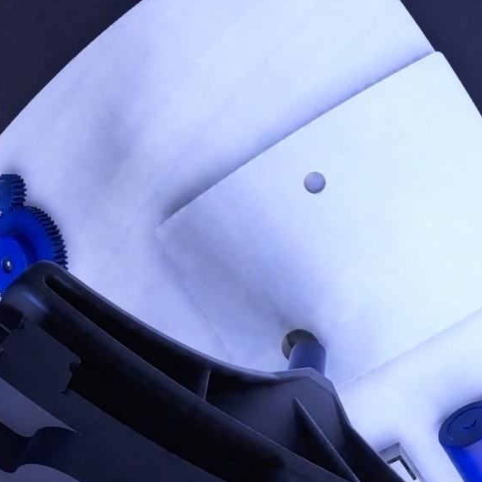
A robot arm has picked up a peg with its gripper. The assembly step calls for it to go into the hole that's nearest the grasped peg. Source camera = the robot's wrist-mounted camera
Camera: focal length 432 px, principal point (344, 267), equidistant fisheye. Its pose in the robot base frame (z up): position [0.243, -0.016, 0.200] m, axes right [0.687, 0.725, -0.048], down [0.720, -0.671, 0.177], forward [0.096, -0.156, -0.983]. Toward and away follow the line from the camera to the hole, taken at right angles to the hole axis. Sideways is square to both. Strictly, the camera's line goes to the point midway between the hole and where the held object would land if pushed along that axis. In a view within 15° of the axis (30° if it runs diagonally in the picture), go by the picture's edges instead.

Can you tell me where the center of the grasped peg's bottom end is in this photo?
(308, 355)
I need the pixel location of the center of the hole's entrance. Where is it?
(300, 347)
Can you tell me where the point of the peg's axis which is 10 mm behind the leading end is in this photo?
(306, 366)
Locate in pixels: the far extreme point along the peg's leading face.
(303, 369)
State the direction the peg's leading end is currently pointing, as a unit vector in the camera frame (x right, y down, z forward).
[0.00, -0.30, 0.95]
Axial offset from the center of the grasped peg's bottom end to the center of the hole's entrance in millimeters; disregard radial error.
3.8 mm
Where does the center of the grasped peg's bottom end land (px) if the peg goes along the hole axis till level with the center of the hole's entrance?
(309, 352)
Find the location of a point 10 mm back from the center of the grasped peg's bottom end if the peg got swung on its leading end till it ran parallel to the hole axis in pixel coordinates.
(305, 364)
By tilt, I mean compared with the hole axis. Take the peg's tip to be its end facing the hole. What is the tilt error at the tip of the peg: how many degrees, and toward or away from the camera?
6° toward the camera
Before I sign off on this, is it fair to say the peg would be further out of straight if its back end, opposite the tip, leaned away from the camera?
Yes
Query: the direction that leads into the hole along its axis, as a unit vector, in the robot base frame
[0.00, 0.00, -1.00]
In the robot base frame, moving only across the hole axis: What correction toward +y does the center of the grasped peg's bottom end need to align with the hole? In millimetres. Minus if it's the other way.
-1.6
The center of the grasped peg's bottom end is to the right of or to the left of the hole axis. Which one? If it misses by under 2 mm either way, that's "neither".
right
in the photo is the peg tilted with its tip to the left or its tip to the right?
left
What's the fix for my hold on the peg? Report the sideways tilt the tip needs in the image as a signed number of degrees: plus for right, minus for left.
5°
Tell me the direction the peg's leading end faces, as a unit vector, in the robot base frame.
[-0.12, 0.05, -0.99]
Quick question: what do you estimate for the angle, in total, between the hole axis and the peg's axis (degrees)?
8°
